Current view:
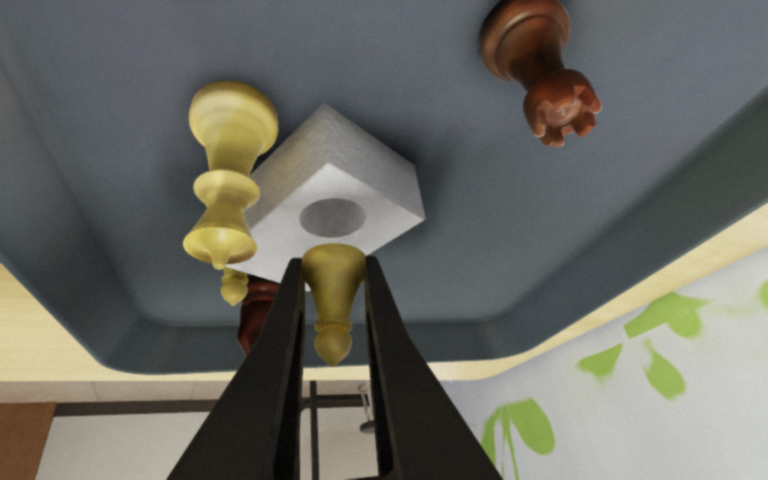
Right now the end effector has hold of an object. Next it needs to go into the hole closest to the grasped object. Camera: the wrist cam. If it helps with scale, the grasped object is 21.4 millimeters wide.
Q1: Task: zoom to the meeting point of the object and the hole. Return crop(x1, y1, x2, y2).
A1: crop(200, 190, 470, 460)
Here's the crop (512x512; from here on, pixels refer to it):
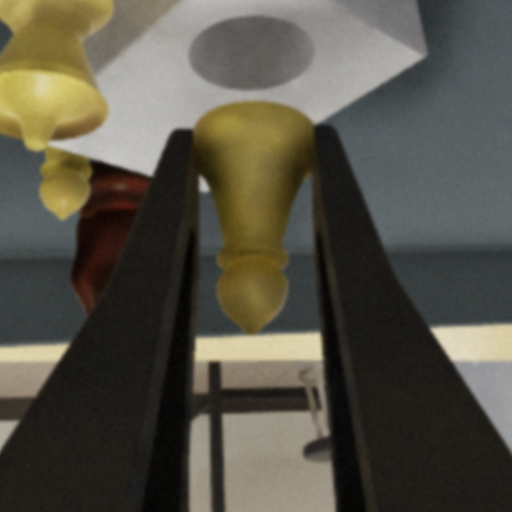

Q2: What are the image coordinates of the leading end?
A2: (255, 133)

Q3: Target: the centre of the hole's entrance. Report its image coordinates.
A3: (252, 55)

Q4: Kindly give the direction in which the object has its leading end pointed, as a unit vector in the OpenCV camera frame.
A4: [-0.05, -0.83, 0.56]

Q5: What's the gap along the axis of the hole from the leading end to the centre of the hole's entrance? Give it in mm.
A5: 16.6 mm

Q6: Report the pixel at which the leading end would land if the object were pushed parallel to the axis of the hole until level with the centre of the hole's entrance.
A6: (250, 55)

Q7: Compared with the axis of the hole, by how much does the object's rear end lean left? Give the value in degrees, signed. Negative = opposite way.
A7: 4.1

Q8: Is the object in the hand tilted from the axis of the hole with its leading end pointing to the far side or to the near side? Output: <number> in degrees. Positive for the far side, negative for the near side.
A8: 0.7

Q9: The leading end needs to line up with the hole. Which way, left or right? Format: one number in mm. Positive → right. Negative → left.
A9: 0.3
